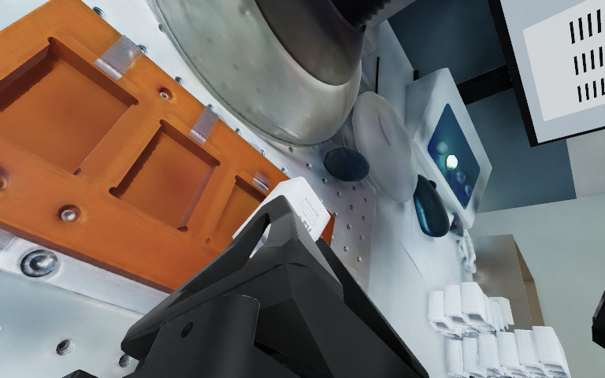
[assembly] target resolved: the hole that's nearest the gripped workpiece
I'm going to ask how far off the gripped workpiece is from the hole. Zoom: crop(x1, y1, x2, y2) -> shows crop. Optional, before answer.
crop(150, 100, 360, 310)
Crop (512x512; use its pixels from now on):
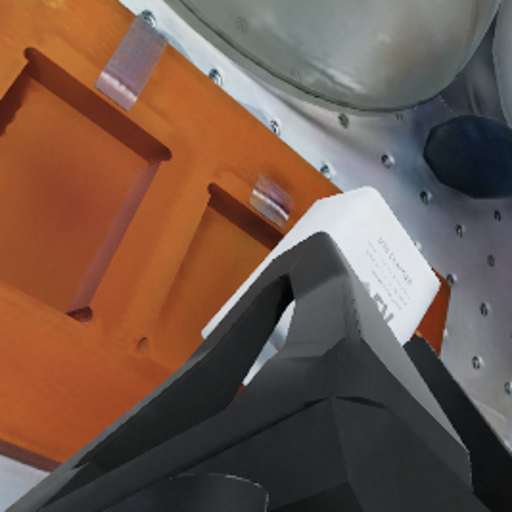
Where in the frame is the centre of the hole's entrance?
(236, 297)
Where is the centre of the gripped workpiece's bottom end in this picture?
(301, 310)
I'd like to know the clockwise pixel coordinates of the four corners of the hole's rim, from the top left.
(210, 179), (314, 257), (263, 420), (134, 351)
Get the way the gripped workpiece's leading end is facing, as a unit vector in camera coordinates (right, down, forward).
[-0.69, 0.16, 0.70]
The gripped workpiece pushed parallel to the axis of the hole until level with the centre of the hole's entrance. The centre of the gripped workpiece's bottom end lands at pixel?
(262, 318)
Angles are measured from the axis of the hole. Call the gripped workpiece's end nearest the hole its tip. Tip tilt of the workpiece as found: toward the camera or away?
As found, the tip is tilted 5° away from the camera.
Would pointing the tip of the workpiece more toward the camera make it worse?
No
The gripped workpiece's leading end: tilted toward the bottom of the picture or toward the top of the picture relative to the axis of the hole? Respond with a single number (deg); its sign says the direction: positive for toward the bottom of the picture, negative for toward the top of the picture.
-4
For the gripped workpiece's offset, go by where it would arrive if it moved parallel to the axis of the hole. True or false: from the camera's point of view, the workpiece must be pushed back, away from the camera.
False
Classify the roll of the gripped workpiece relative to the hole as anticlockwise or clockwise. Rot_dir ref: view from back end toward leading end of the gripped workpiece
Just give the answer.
Clockwise
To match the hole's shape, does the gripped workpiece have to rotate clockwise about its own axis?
No
